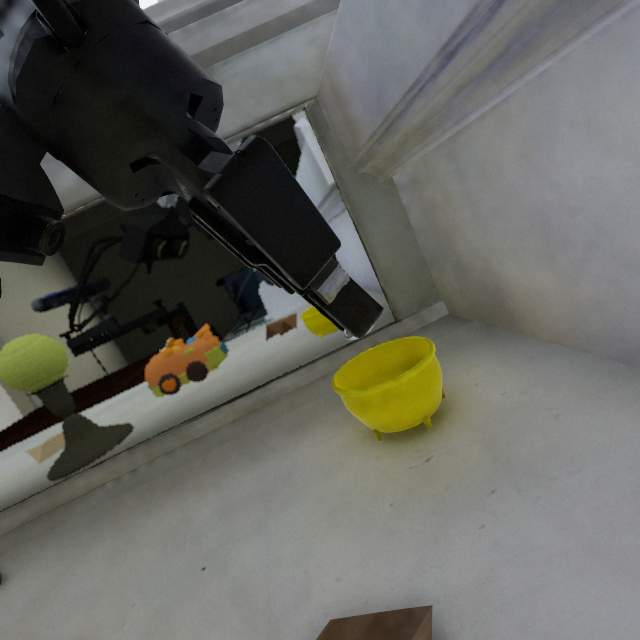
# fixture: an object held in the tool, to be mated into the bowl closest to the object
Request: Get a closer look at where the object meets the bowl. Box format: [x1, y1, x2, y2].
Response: [280, 260, 460, 440]
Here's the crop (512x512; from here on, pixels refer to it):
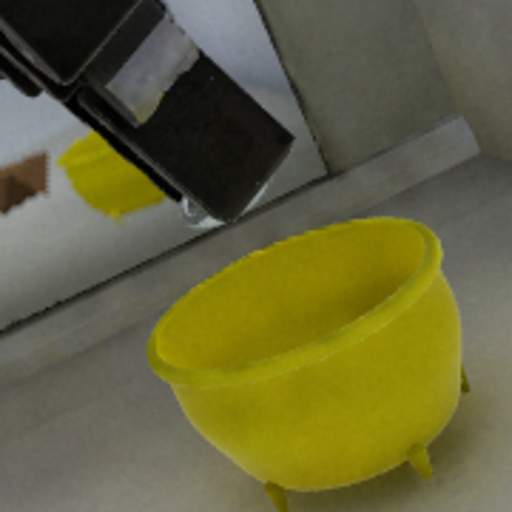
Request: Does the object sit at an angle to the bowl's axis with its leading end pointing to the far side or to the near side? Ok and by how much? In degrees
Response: 2° to the far side
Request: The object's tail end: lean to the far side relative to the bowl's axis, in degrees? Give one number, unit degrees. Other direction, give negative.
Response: -2
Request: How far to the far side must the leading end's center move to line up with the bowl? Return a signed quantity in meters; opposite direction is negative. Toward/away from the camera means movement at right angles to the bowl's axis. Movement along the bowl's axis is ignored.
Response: -0.0104
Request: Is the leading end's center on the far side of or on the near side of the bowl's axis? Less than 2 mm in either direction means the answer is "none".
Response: far side
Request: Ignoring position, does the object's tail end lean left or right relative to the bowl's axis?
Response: left
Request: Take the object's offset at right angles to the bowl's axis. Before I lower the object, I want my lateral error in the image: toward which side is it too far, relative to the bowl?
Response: The left.
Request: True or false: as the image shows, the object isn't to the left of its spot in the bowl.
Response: False
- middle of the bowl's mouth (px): x=285, y=289
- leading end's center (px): x=234, y=207
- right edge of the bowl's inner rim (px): x=418, y=232
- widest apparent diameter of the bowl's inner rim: 288 px
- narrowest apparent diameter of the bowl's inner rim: 102 px
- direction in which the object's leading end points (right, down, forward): [0.54, 0.81, 0.21]
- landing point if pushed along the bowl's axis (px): x=266, y=278
